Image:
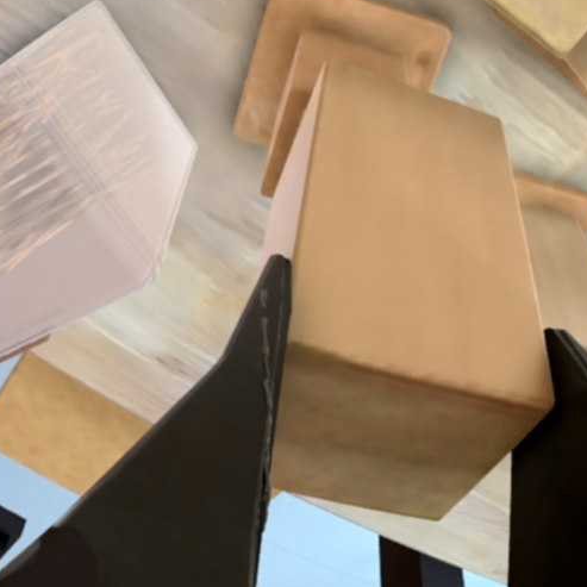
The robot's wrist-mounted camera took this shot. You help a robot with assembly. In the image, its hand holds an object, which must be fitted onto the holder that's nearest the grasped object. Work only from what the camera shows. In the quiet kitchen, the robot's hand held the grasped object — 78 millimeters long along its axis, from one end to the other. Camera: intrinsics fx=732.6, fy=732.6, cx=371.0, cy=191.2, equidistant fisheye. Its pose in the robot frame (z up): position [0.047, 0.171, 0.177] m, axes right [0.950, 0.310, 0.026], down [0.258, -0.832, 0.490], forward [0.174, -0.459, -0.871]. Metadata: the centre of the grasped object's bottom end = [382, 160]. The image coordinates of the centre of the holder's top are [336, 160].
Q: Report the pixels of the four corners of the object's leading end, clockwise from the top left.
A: [326, 55], [503, 117], [429, 247], [271, 199]

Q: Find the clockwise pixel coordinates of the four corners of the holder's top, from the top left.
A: [290, 85], [418, 122], [377, 228], [258, 196]

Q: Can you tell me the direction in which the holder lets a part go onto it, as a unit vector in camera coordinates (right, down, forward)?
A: [-0.03, -0.49, 0.87]

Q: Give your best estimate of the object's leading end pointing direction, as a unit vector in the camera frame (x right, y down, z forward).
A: [0.03, -0.62, 0.79]

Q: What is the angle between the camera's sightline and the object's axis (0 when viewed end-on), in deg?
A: 35.7 degrees

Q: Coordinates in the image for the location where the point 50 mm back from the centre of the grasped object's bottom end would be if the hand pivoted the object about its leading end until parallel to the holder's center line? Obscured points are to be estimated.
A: [394, 289]

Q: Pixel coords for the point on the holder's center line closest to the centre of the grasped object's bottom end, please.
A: [335, 172]

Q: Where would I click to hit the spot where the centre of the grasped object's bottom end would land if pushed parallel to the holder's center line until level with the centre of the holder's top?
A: [381, 148]

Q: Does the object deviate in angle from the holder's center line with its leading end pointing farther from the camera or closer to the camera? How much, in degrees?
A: closer, 8.7 degrees

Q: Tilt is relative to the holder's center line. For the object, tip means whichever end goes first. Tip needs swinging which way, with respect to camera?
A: Away from the camera.

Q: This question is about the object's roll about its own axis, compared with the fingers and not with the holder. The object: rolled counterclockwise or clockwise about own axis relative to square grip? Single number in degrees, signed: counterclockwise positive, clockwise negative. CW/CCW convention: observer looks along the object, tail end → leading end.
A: -1.6

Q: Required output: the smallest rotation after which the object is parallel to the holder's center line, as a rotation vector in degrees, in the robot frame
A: [-9, 0, 0]

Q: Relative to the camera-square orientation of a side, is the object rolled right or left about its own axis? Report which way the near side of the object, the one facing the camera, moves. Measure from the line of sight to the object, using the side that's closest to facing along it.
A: right

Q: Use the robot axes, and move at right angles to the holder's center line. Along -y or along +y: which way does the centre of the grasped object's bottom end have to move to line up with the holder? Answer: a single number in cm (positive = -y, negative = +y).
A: 0.64

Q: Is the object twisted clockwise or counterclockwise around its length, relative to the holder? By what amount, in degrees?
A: clockwise, 2.6 degrees

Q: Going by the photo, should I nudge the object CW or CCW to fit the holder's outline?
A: Nudge it 2.6° CCW.

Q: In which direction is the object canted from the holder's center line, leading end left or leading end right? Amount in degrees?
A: right, 3.1 degrees

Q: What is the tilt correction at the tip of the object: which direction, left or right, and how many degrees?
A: Left, 3.1°

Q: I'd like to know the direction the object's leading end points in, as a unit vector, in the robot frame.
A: [0.00, 0.16, -0.99]

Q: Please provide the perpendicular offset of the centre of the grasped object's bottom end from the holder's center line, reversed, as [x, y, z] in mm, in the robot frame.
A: [-9.6, -6.4, 0.0]
